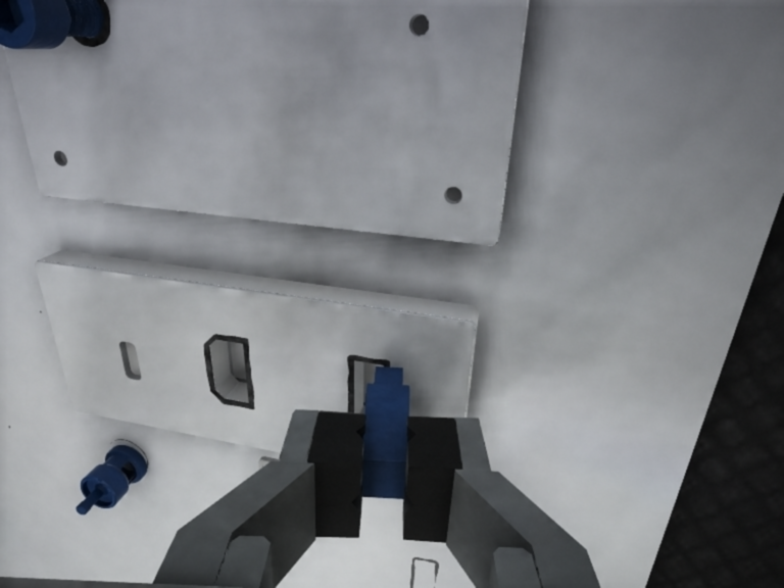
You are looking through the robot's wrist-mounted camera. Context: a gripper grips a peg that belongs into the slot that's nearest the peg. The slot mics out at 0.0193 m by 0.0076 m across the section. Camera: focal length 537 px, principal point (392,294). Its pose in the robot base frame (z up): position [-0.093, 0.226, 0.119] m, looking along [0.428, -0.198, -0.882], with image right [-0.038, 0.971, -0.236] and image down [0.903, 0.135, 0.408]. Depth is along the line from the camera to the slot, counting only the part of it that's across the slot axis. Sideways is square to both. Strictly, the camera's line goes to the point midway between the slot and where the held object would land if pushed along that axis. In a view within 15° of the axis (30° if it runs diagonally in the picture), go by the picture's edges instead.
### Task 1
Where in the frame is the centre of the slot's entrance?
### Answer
(368,396)
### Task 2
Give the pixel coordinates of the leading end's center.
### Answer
(387,399)
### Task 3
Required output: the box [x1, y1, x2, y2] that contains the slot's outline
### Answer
[353, 360, 384, 431]
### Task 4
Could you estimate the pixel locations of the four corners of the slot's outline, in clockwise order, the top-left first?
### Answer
(353,360), (384,365), (382,431), (353,425)
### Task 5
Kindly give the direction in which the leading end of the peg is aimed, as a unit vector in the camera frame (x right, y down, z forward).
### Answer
[0.02, -0.43, 0.90]
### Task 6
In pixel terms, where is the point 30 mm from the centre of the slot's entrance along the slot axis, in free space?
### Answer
(325,487)
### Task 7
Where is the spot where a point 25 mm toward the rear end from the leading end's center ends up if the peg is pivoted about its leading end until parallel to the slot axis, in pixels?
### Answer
(356,474)
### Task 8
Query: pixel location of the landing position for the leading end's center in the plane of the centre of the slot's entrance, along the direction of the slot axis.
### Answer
(389,394)
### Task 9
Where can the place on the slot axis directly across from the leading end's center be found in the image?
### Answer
(365,402)
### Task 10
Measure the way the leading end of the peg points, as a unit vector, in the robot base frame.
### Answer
[0.00, -0.21, -0.98]
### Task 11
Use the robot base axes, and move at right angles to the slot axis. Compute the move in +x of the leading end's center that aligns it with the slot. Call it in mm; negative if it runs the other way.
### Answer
1.9
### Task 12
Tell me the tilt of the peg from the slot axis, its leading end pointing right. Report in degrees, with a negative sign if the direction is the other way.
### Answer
-12
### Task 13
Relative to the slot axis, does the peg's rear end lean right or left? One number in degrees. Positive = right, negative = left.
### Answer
12
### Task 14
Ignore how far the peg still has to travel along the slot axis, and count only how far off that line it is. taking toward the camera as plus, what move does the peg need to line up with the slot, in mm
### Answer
-3.4 mm
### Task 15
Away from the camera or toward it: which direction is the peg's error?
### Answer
Toward the camera.
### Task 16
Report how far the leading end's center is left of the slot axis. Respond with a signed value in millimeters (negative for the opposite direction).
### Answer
-4.4
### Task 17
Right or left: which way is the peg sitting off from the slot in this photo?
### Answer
right
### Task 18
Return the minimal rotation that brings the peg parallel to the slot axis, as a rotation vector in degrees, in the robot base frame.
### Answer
[12, 0, 0]
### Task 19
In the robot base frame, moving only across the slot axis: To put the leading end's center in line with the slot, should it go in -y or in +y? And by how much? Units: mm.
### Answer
-y, 5.3 mm
